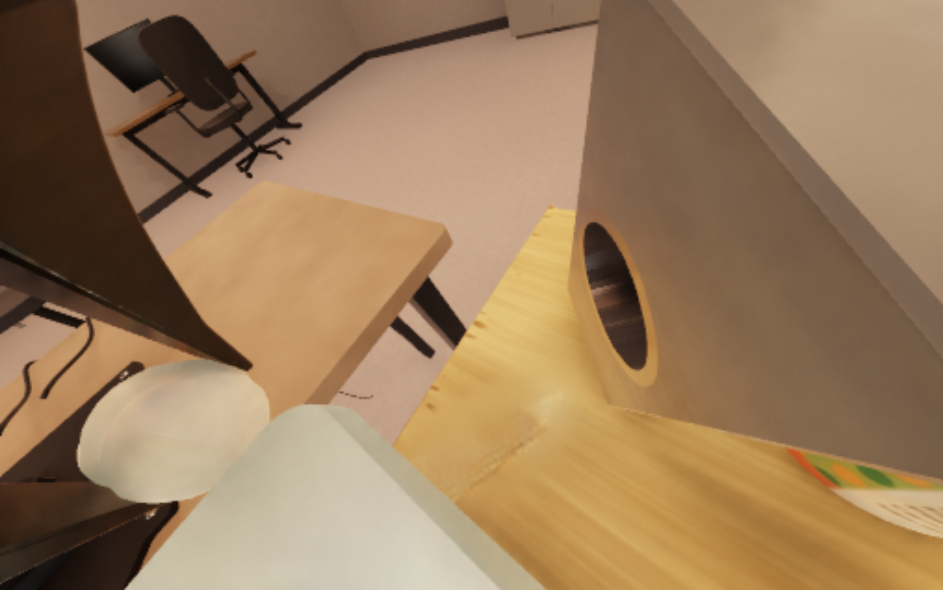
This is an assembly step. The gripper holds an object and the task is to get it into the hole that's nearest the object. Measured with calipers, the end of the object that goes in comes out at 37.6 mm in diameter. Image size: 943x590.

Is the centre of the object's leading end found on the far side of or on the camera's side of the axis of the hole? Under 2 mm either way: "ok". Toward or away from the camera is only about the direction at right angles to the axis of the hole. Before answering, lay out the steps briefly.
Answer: Leading end at (218, 447), hole at (608, 295)
Gap along the axis ≈ 115.3 mm
Pushed straight in, it lands at (646, 357)
Its miss has a component of 14.5 px towards the camera
Scale that way ≈ 1.27 px/mm
Offset = 14.5 / 1.27 = 11.4 mm
Answer: camera's side

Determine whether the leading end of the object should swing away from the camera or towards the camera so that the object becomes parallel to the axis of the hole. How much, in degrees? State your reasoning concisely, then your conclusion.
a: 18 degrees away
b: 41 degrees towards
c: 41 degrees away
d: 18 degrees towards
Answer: Leading end at (218, 447)
50 mm back along its center line: (169, 409)
If it were straight, that would be at (95, 473)
The difference has a component of 63.1 px away from the camera
At about 4.14 px/mm, that's 63.1 / 4.14 = 15.2 mm
Its rear end leans asin(15.2 / 50) = 18° that way, so its leading end points towards the camera
Answer: a

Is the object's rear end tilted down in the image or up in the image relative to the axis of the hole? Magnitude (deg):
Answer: 18 degrees up
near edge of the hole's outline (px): (632, 278)
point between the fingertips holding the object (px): (212, 420)
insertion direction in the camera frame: [0.95, -0.26, -0.18]
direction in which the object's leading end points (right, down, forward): [0.85, 0.00, -0.52]
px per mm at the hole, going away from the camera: 1.1
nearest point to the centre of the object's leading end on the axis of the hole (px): (255, 385)
